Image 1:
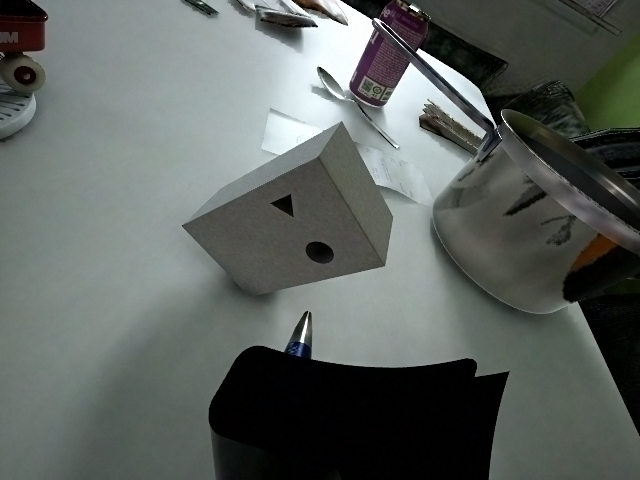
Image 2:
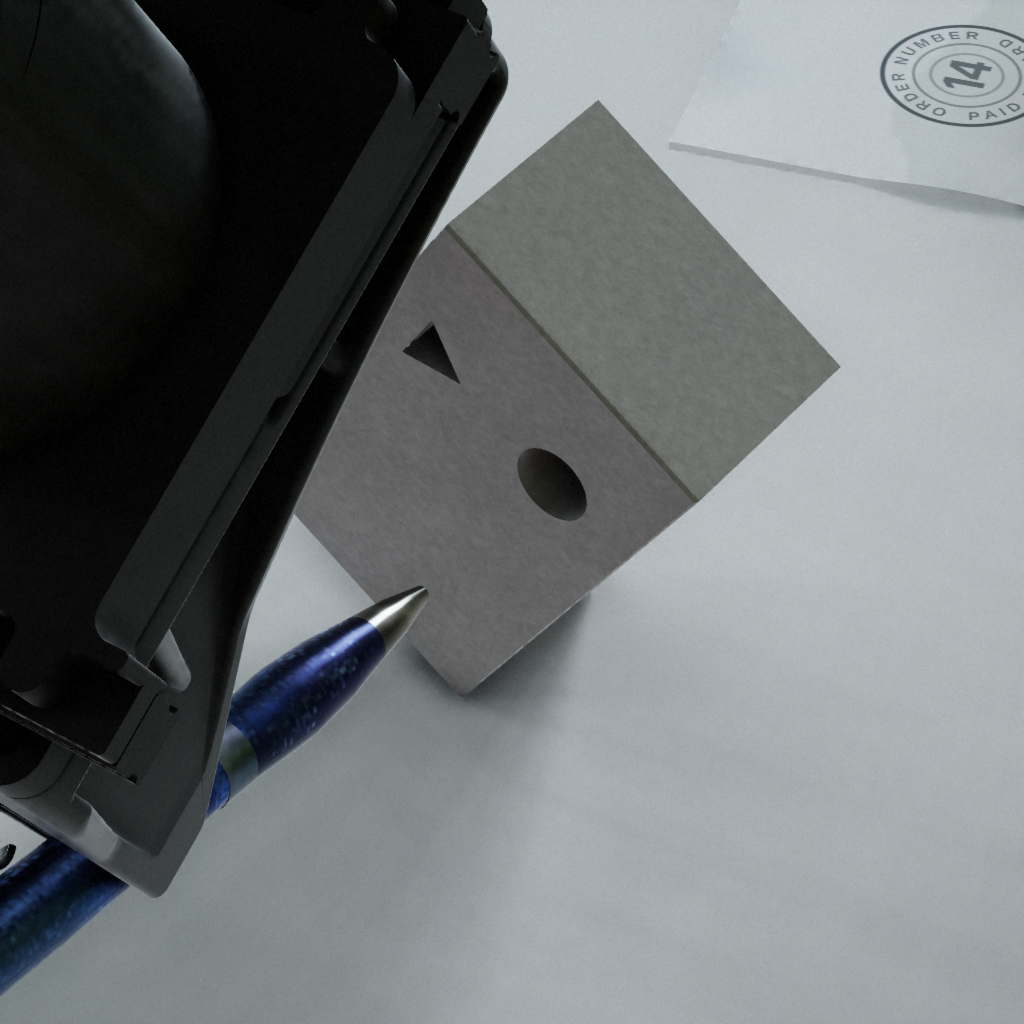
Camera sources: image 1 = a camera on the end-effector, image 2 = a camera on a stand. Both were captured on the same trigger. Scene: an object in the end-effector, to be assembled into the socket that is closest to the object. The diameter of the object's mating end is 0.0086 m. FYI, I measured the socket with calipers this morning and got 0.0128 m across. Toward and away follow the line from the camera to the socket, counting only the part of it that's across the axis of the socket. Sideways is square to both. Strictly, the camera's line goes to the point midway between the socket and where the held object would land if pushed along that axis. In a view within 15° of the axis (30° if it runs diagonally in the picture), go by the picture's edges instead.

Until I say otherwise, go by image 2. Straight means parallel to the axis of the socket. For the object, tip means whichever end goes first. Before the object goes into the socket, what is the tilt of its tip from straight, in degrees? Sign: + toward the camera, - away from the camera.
-10°
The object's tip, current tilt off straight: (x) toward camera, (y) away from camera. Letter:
y
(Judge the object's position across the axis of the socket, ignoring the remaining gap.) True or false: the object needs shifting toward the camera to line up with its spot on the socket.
False
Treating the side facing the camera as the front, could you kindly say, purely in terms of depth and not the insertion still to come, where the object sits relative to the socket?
In front of it
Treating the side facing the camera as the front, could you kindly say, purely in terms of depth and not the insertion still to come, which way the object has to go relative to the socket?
Toward the back
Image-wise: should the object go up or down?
Down
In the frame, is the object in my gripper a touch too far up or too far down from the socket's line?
up
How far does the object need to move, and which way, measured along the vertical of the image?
1.0 mm toward the bottom
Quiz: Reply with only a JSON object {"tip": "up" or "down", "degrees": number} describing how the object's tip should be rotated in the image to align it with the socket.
{"tip": "up", "degrees": 2}
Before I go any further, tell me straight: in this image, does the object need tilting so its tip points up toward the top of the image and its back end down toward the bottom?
Yes
